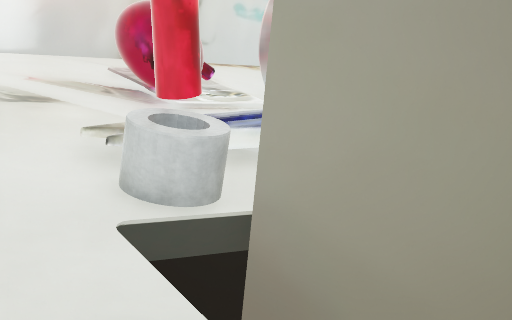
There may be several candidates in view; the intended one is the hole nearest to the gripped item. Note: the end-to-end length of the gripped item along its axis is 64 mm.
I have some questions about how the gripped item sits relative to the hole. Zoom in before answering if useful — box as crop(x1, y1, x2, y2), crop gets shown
crop(60, 0, 280, 220)
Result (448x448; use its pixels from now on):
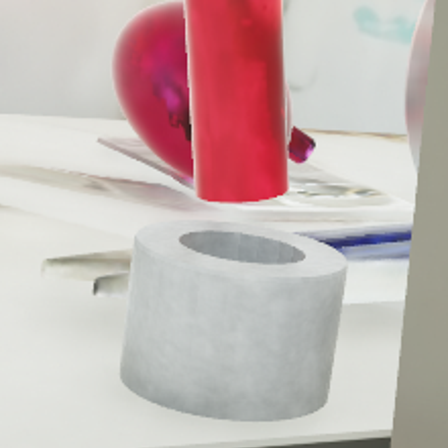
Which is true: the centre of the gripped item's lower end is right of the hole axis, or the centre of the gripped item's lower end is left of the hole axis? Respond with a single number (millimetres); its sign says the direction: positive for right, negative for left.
-1.0
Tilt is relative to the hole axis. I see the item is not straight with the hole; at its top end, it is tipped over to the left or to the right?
It is tipped to the left.
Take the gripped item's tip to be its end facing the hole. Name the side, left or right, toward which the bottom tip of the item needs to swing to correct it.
left
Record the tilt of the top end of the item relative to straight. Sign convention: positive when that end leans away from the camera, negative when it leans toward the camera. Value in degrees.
-3°
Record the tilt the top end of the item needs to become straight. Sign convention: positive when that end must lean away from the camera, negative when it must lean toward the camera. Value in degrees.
3°
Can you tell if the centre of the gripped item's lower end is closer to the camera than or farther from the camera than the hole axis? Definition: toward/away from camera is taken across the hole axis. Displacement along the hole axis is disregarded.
Farther
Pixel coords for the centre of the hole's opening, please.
(242, 247)
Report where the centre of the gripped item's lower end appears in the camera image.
(242, 195)
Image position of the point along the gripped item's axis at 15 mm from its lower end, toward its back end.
(241, 91)
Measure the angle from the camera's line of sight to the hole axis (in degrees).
76
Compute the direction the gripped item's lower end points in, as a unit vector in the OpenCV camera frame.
[-0.04, 0.94, 0.34]
